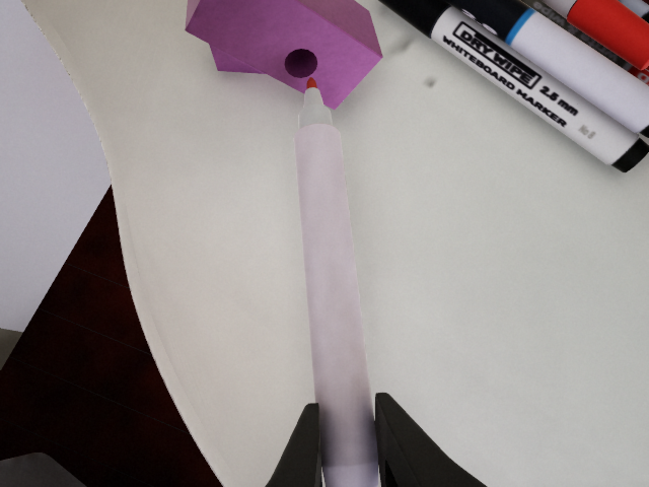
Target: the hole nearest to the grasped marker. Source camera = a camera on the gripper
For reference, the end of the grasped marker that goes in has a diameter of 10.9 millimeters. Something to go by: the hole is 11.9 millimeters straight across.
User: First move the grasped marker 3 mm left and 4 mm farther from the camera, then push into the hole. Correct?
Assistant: No. Tilt the grasped marker's tail end 2 deg right and 11 deg closer to the camera, pivoting on its leading end. Then make that move, and slide it straight in.
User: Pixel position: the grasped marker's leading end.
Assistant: [310, 78]
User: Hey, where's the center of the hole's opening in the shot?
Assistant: [301, 63]
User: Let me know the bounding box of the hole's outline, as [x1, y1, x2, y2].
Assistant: [284, 48, 317, 77]
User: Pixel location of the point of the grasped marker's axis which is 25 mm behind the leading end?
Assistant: [317, 141]
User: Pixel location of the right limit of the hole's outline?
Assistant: [317, 61]
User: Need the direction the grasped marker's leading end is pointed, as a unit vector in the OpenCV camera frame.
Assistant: [-0.09, -0.93, 0.34]
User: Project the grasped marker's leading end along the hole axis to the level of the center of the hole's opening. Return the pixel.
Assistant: [307, 53]
